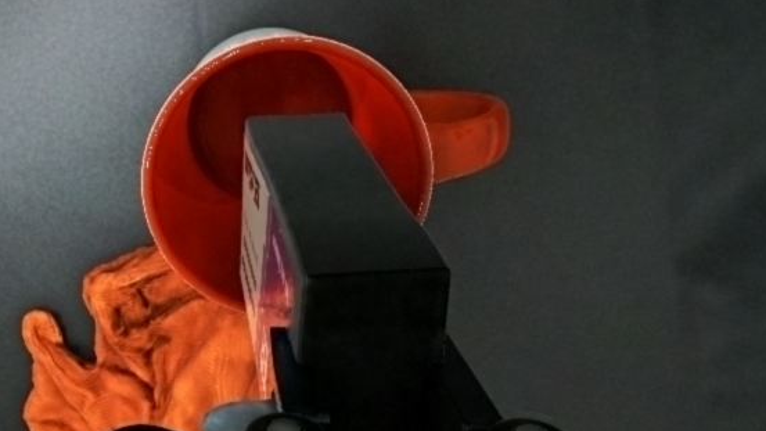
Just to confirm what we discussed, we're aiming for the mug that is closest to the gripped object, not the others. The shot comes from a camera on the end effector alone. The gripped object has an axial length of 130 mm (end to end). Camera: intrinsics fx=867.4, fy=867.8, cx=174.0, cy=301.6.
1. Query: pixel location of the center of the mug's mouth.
(285, 186)

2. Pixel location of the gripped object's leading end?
(289, 198)

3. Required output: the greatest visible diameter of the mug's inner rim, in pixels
273

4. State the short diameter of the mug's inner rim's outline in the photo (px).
258

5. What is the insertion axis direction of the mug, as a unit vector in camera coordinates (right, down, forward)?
[0.05, -0.39, 0.92]

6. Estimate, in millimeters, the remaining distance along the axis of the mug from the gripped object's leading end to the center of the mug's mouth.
1 mm

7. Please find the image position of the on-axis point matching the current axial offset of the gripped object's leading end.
(286, 187)

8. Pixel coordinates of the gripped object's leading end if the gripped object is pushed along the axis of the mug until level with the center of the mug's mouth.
(289, 198)

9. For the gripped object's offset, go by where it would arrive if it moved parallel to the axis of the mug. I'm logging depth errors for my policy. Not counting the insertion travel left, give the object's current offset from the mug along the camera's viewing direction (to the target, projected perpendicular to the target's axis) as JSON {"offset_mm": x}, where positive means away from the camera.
{"offset_mm": 4}

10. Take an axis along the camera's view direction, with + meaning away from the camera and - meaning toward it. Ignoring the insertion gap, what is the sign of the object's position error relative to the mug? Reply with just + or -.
+

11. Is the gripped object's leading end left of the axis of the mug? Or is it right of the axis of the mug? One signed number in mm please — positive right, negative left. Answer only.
0

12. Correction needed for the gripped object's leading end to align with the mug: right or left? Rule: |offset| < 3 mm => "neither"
neither

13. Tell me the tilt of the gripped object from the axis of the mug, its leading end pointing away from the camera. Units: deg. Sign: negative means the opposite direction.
-1

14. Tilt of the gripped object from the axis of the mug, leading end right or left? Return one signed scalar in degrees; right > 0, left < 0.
-2

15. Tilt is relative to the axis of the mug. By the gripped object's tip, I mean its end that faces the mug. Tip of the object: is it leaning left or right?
Left.
